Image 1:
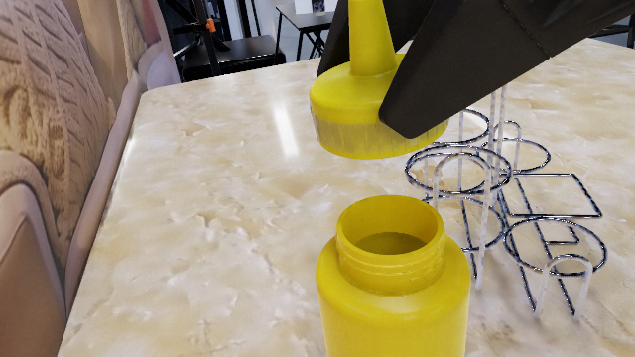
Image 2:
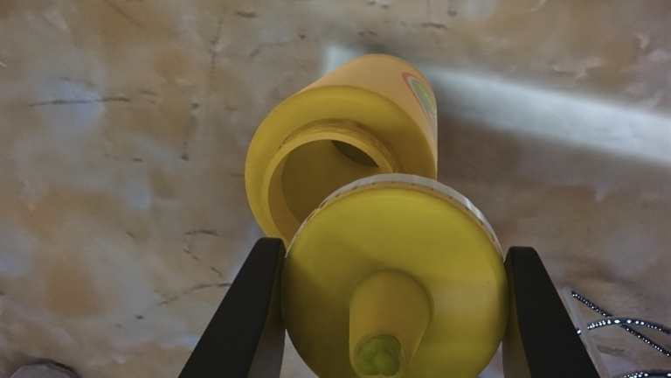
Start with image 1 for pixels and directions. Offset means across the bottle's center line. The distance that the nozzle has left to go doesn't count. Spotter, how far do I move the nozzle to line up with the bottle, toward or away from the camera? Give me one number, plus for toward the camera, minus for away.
+17.9 mm

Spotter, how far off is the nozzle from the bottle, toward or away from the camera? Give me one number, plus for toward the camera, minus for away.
-17.9 mm

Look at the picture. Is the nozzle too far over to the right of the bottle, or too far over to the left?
left

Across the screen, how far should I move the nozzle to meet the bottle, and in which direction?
1.1 mm to the right

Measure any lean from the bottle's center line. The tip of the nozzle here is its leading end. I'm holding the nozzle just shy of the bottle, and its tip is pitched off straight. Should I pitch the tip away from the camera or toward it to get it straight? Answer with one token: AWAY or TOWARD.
TOWARD

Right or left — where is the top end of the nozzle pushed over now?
It is pushed over to the left.

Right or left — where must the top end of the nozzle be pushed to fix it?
It must be pushed to the right.

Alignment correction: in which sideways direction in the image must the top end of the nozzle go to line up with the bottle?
Right
